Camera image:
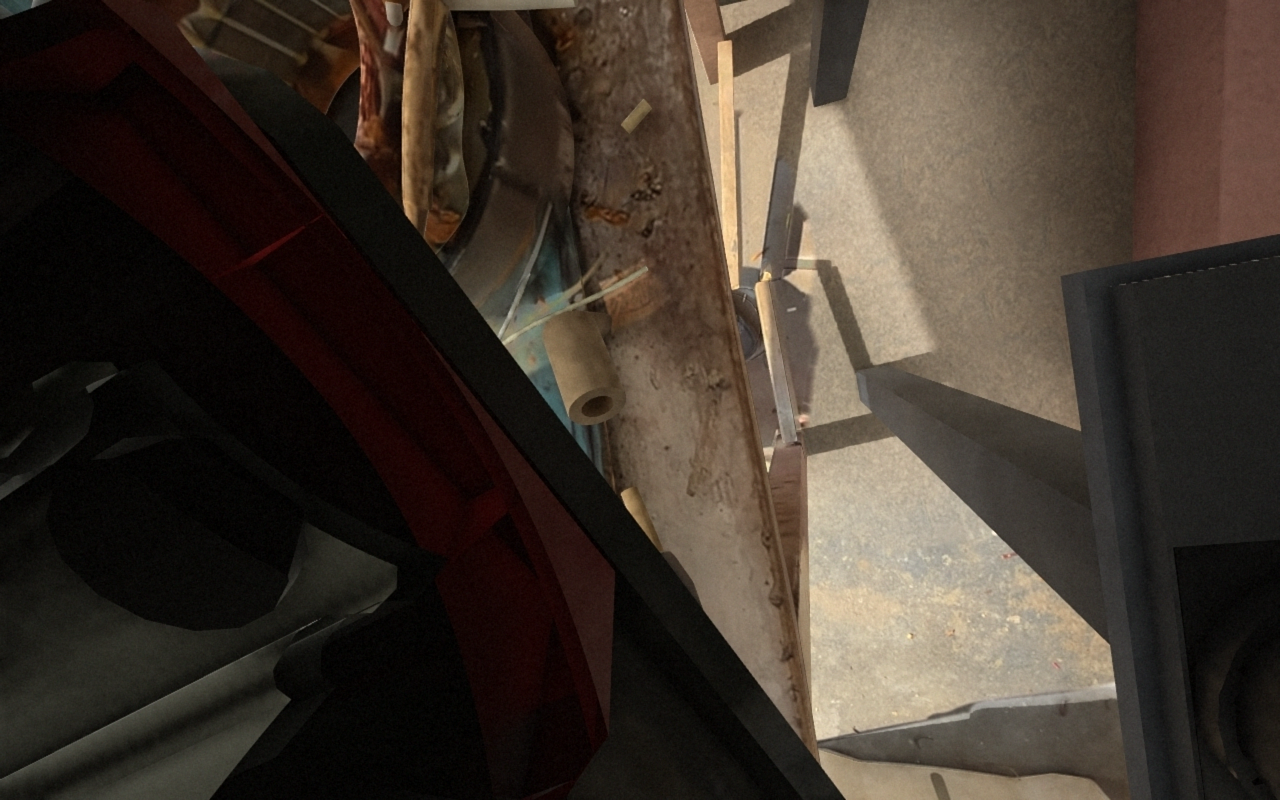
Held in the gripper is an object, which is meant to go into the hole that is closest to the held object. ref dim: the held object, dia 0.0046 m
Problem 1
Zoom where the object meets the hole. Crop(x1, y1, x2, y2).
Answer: crop(500, 370, 700, 570)
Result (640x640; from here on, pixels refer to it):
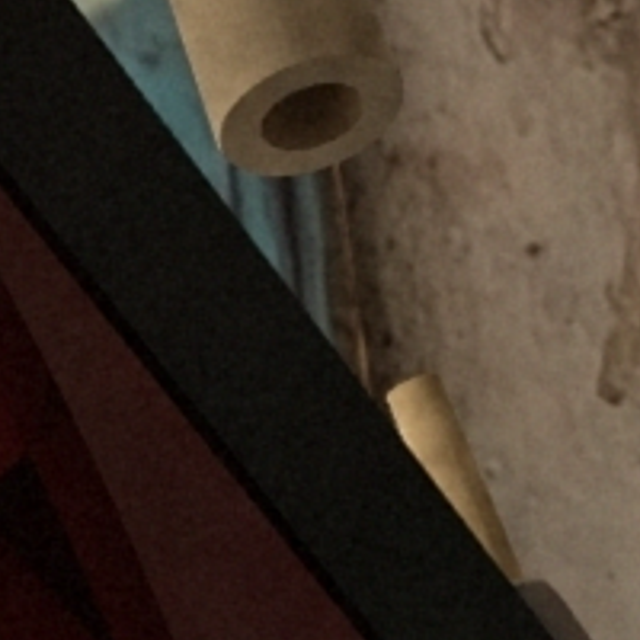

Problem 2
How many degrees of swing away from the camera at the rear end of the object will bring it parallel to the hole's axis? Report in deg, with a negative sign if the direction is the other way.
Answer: -7

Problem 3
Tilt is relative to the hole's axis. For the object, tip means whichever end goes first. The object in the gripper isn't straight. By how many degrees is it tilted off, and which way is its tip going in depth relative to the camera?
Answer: 7°, tip toward the camera

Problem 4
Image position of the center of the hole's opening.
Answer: x=312, y=117

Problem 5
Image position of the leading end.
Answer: x=414, y=387

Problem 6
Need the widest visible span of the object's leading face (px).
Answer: 57

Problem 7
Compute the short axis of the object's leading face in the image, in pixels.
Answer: 17

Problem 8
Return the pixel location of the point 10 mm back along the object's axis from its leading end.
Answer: x=462, y=503

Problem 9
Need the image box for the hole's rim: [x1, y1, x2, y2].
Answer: [260, 82, 364, 150]

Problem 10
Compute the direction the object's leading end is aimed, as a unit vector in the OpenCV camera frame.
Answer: [-0.37, -0.82, 0.43]

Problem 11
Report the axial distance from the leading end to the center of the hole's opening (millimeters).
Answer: 27

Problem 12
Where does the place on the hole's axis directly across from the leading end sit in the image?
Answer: x=413, y=387

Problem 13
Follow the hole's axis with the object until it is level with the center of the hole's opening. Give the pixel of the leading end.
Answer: x=313, y=117
